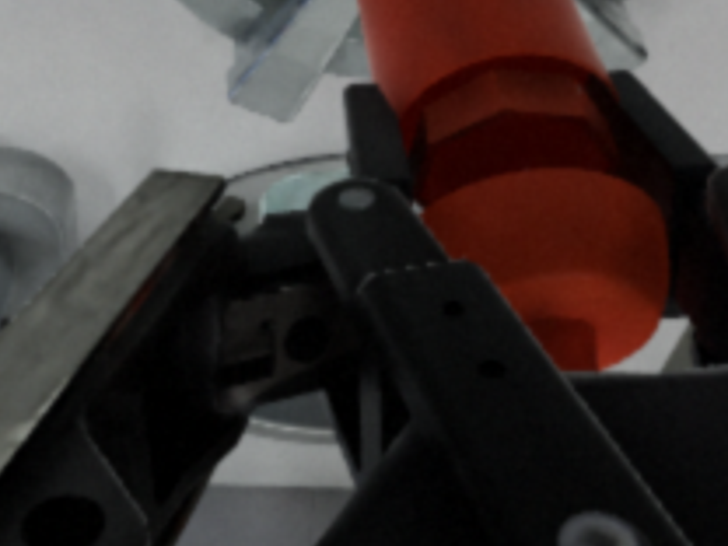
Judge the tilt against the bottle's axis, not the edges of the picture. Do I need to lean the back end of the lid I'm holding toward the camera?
Yes.
